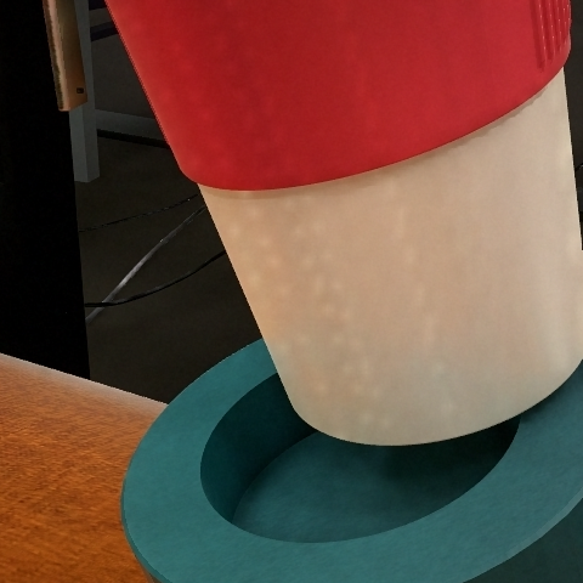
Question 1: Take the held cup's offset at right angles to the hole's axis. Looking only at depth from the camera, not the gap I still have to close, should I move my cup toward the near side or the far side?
Toward the near side.

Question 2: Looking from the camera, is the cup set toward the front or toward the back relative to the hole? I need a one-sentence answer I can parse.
It is set toward the back.

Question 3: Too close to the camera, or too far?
Too far.

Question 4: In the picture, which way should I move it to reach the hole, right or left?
left

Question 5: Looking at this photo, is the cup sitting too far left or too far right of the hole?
It's sitting too far right.
